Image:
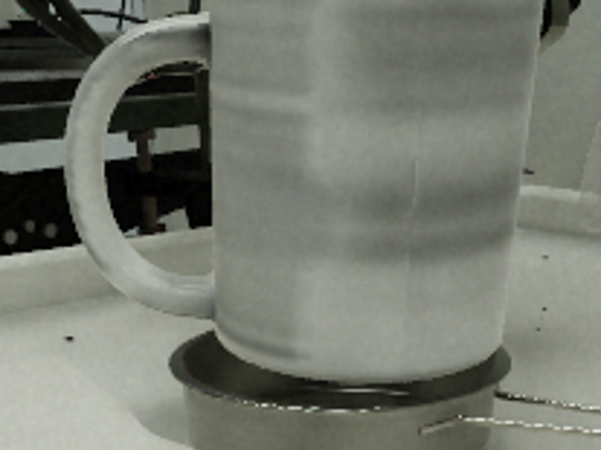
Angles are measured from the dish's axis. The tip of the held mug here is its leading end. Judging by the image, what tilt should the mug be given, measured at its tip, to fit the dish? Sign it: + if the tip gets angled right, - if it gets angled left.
2°
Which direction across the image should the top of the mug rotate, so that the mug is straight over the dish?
Left
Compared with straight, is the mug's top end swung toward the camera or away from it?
The top end is swung toward the camera.
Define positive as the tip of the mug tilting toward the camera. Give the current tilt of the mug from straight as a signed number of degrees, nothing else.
-4
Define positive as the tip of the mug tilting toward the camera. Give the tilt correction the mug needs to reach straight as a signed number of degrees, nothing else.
4
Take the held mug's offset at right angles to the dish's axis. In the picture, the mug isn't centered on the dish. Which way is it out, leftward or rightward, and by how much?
Rightward, 5.3 mm
